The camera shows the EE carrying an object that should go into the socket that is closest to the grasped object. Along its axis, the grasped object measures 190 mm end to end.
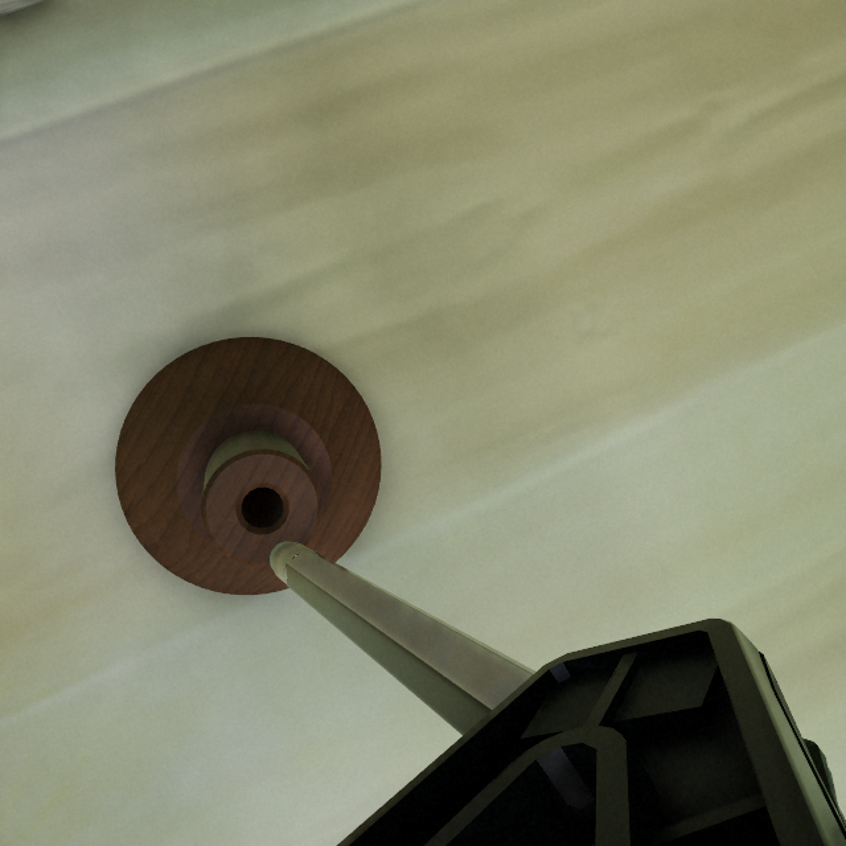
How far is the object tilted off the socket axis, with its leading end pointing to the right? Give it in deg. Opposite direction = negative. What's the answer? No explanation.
-6
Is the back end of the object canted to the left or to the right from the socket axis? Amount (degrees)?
right, 6°
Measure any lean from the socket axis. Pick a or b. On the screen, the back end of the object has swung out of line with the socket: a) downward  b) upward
b
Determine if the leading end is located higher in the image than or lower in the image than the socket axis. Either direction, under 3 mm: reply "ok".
lower
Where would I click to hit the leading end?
(285, 557)
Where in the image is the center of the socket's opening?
(262, 508)
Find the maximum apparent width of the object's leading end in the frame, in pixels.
35 px
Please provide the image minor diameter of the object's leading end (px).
33 px
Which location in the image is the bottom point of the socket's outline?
(263, 532)
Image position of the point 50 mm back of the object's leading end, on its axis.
(350, 601)
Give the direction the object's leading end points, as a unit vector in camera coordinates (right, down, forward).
[-0.33, 0.03, 0.94]
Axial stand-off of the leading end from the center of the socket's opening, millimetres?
Hard to tell when looking along the axis: about 11 to 30 mm. A side view would help.
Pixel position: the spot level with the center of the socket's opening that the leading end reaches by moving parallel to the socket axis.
(278, 533)
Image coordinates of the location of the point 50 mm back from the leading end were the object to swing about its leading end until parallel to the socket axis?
(312, 651)
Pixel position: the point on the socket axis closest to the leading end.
(267, 530)
